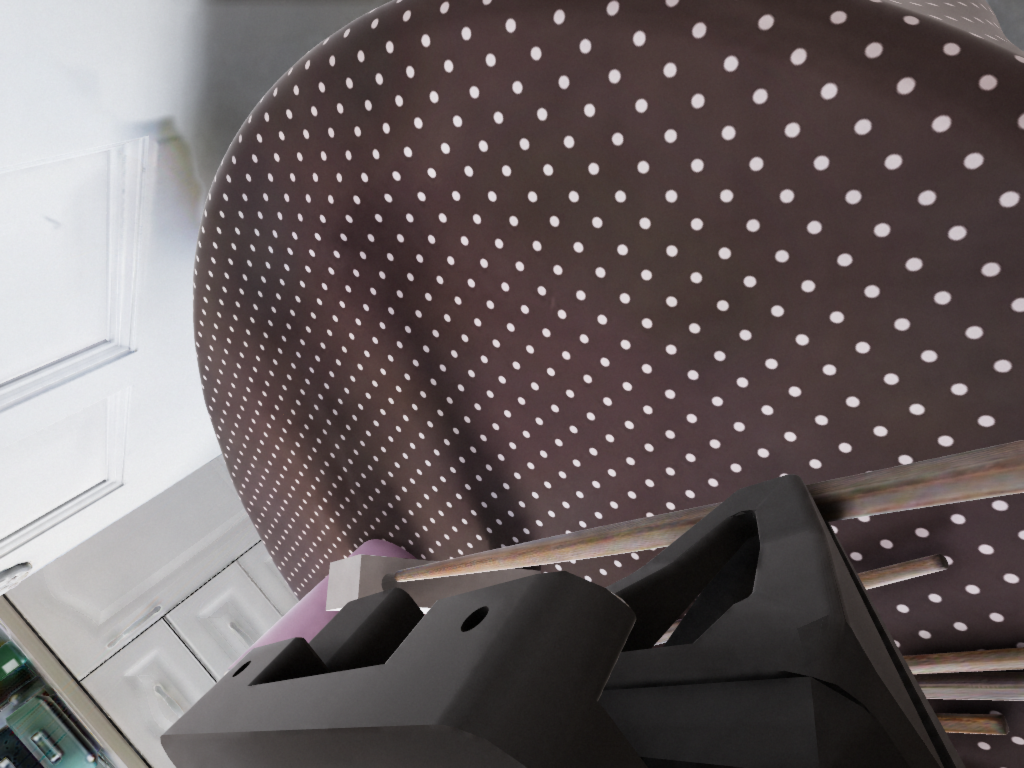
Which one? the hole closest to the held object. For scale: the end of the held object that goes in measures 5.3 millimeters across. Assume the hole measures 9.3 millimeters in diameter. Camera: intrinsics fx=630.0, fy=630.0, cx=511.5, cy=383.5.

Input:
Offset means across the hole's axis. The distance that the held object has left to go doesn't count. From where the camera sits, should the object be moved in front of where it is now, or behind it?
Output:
in front
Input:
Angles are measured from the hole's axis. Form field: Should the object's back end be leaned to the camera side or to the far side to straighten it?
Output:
The back end should be leaned 4° to the far side.
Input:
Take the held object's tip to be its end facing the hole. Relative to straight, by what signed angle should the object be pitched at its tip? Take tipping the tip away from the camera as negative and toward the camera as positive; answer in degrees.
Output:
+4°
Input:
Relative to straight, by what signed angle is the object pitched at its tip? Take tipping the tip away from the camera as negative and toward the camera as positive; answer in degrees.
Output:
-4°
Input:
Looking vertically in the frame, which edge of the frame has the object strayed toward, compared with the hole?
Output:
The top edge
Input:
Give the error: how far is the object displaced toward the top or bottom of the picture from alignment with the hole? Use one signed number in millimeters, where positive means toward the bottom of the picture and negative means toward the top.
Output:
-2 mm
